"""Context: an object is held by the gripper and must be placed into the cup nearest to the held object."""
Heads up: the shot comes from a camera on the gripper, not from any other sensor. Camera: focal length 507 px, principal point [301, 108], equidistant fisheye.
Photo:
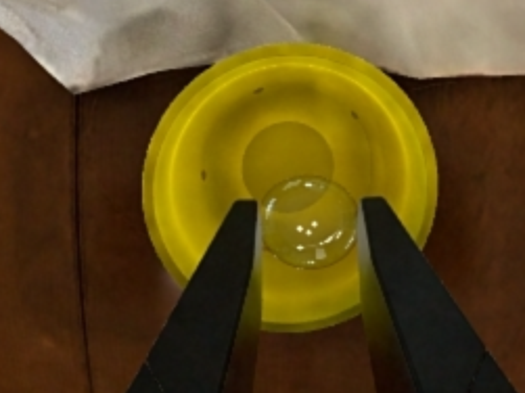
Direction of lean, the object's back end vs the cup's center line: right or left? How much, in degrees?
1.4° right
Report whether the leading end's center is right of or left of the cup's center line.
right
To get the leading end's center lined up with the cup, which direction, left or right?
left
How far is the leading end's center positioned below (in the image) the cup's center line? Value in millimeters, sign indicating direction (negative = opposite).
3.2
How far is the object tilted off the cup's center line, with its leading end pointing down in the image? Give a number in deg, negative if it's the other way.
-9.7
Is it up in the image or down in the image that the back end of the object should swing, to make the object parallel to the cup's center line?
up
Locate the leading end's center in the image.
[308, 217]
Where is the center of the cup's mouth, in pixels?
[291, 196]
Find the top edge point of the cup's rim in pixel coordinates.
[291, 53]
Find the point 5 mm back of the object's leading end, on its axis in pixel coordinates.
[310, 228]
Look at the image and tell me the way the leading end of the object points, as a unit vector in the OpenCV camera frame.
[-0.07, -0.21, 0.98]
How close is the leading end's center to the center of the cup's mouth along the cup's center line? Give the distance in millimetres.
Can't tell exactly from nearly end-on: probably 0 to 9 mm. A side view would help.
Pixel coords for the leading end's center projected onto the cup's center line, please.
[291, 200]
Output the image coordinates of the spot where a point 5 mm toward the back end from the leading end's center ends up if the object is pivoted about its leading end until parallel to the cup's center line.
[309, 224]
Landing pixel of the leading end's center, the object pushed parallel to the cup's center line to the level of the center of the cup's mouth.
[307, 212]
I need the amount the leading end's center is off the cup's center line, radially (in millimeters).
4.4
